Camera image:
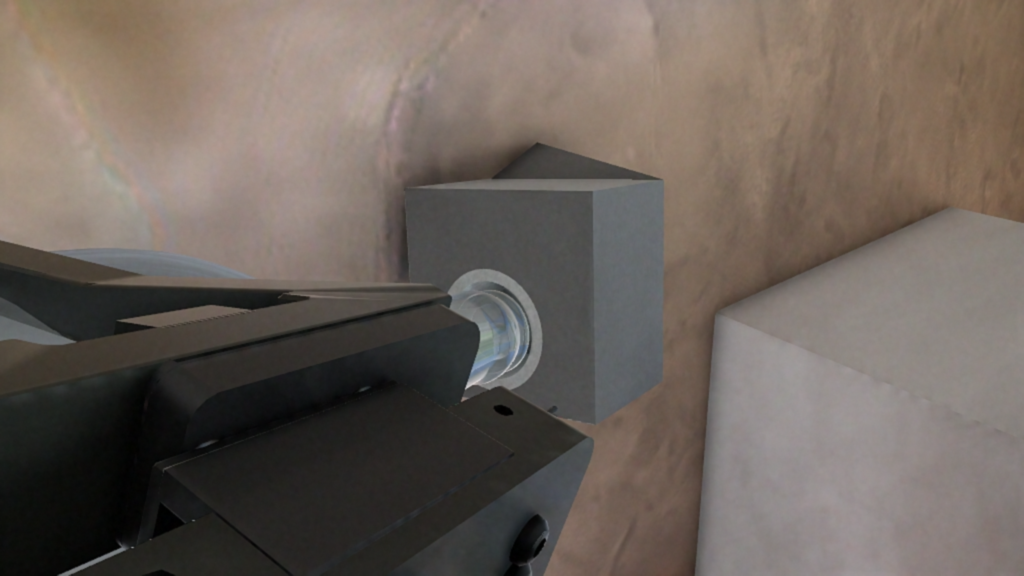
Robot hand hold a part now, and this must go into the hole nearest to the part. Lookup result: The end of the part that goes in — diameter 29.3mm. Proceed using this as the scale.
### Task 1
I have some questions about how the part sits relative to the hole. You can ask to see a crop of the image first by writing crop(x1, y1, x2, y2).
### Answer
crop(430, 160, 700, 430)
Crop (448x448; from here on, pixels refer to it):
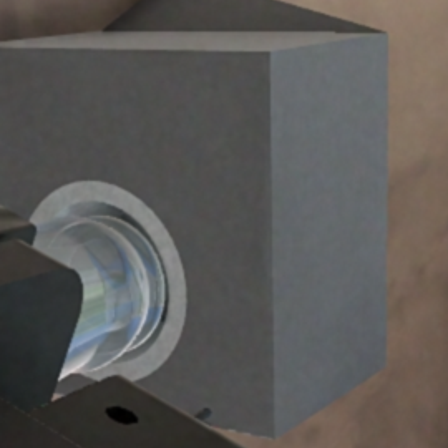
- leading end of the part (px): (110, 283)
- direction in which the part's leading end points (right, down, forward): [0.52, -0.11, 0.85]
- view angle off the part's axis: 34°
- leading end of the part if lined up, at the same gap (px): (59, 297)
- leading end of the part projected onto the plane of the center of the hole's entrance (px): (149, 268)
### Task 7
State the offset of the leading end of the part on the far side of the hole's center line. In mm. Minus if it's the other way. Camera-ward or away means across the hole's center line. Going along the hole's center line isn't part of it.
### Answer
-14
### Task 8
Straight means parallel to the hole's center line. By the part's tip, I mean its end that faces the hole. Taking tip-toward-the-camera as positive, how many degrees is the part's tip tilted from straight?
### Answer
-5 degrees
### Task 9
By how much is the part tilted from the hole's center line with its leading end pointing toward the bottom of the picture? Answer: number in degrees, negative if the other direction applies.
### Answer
+3
